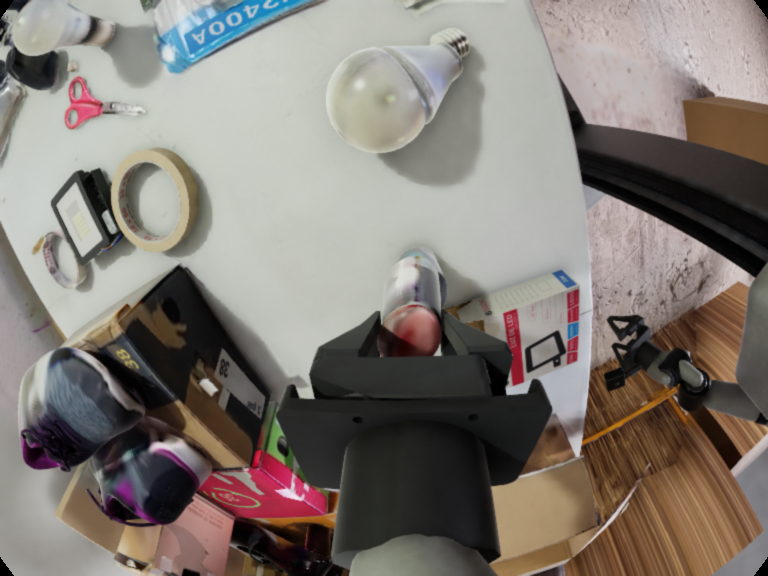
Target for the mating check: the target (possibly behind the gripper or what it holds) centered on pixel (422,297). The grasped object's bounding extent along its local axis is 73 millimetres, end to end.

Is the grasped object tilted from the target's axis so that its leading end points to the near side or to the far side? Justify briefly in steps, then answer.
If it were straight, the grasped object would be seen about 29° from end-on
It's seen about 27° from end-on
Its tail end leans 29 - 27 = 2° to the near side, so its leading end points to the far side
Answer: Far side
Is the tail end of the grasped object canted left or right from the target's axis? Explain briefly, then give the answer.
Leading end at (411, 286)
50 mm back along its center line: (411, 323)
If it were straight, that would be at (419, 325)
The difference has a component of 7.7 px left
At about 1.63 px/mm, that's 7.7 / 1.63 = 4.7 mm
Its tail end leans asin(4.7 / 50) = 5° that way, so its leading end points right
Answer: Left
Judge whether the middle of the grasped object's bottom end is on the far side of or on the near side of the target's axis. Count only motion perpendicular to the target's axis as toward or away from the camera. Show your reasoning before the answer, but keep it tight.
Leading end at (411, 286), target at (422, 297)
Gap along the axis ≈ 3.0 mm
Pushed straight on, it lands at (411, 284)
Its miss has a component of 15.8 px to the near side
Scale that way ≈ 1.13 px/mm
Offset = 15.8 / 1.13 = 14.0 mm
Answer: Near side
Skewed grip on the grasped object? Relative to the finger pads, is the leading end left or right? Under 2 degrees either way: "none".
none
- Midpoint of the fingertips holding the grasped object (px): (410, 318)
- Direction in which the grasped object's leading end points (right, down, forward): [0.07, -0.46, 0.88]
